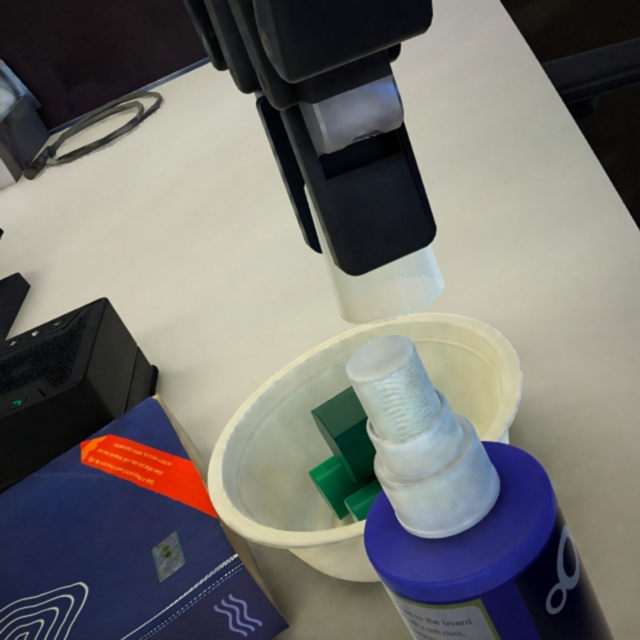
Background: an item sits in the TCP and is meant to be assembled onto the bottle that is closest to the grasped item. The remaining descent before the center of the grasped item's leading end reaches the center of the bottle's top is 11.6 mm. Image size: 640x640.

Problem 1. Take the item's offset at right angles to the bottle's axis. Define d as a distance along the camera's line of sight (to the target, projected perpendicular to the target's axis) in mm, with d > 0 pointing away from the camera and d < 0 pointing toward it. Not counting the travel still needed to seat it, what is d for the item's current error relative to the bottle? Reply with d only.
0.7

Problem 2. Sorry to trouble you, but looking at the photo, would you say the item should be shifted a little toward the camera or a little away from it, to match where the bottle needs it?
toward
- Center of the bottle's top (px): [378, 356]

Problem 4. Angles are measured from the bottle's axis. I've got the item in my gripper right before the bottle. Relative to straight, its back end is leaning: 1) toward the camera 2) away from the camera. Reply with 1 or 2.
2
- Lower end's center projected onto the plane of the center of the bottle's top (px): [410, 338]

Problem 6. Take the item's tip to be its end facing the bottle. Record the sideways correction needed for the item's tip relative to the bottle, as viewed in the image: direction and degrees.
Right, 7°

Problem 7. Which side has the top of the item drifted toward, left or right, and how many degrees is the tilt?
Right, 7°
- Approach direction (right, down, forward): [0.41, 0.79, 0.46]
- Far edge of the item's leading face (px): [382, 283]
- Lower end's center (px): [391, 299]
